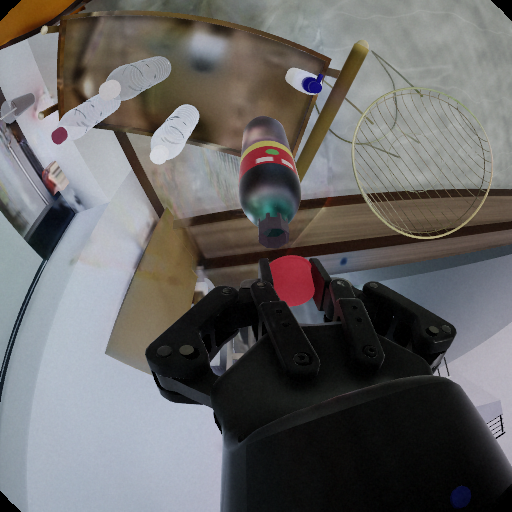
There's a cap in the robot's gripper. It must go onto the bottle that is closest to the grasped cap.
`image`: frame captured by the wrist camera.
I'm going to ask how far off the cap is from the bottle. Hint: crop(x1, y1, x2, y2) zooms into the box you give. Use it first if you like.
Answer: crop(210, 200, 330, 320)
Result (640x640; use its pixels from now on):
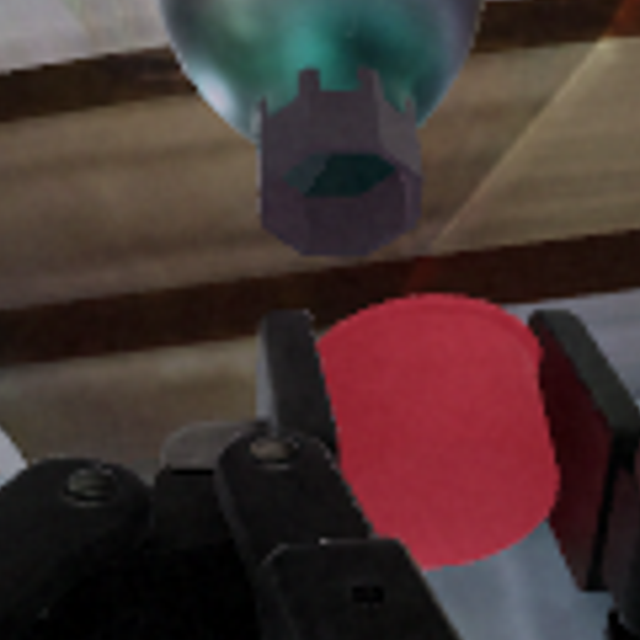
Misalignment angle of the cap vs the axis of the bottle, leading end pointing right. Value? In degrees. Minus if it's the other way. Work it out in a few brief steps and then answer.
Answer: Leading end at (420, 379)
20 mm back along its center line: (439, 503)
If it were straight, that would be at (436, 510)
The difference has a component of 3.0 px right
At about 8.12 px/mm, that's 3.0 / 8.12 = 0.4 mm
Its rear end leans asin(0.4 / 20) = 1° that way, so its leading end points left
So: -1
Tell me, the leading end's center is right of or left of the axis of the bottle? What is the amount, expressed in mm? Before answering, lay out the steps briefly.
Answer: Leading end at (420, 379), bottle at (340, 203)
Gap along the axis ≈ 33.7 mm
Pushed straight on, it lands at (396, 195)
Its miss has a component of 56.9 px right
Scale that way ≈ 6.69 px/mm
Offset = 56.9 / 6.69 = 8.5 mm
So: Right, 8.5 mm
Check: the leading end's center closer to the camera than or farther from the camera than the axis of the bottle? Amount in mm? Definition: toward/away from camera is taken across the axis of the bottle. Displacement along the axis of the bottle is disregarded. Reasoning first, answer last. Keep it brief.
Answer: Leading end at (420, 379), bottle at (340, 203)
Gap along the axis ≈ 33.7 mm
Pushed straight on, it lands at (396, 195)
Its miss has a component of 2.3 px closer to the camera
Scale that way ≈ 4.61 px/mm
Offset = 2.3 / 4.61 = 0.5 mm
So: Closer, 0.5 mm
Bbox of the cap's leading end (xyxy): [296, 292, 542, 453]
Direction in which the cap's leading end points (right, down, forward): [-0.03, -0.72, 0.69]
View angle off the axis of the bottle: 47°
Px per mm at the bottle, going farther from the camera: 4.6
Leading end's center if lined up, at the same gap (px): (357, 388)
